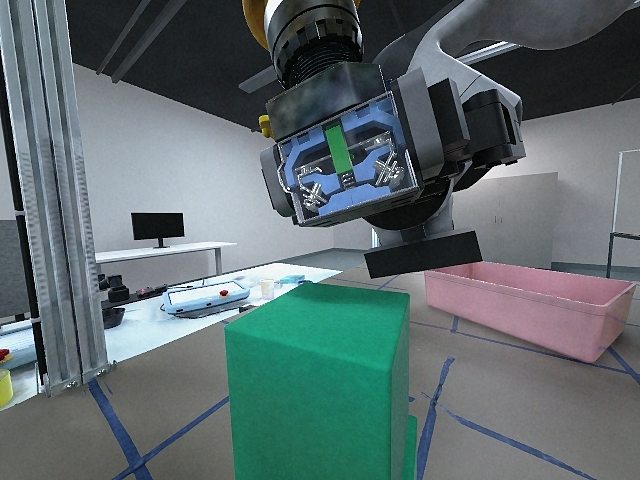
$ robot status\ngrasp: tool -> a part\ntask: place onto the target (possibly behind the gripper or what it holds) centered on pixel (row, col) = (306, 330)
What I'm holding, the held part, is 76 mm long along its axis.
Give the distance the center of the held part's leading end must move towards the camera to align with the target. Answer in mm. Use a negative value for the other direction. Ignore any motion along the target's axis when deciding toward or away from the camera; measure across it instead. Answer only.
-3.0

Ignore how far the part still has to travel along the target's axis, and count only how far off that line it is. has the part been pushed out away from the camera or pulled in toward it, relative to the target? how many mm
pulled in toward the camera, 3.0 mm

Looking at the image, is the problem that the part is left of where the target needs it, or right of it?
It's right of it.

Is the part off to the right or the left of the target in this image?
The right

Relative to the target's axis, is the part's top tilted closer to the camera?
no

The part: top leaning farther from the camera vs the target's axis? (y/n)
yes

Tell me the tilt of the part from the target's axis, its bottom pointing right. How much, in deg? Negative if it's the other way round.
+14

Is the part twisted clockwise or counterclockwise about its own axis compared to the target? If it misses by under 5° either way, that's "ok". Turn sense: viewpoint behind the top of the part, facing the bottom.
counterclockwise

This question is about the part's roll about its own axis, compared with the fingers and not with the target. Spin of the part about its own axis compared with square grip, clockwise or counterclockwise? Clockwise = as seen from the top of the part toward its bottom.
counterclockwise
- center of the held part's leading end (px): (362, 213)
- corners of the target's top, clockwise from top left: (221, 325), (305, 281), (410, 292), (391, 368)
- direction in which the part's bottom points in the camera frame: [0.25, 0.97, -0.04]
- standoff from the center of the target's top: 31.2 mm
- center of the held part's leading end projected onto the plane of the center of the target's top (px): (362, 310)
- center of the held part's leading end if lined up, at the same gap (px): (328, 214)
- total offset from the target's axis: 11.1 mm
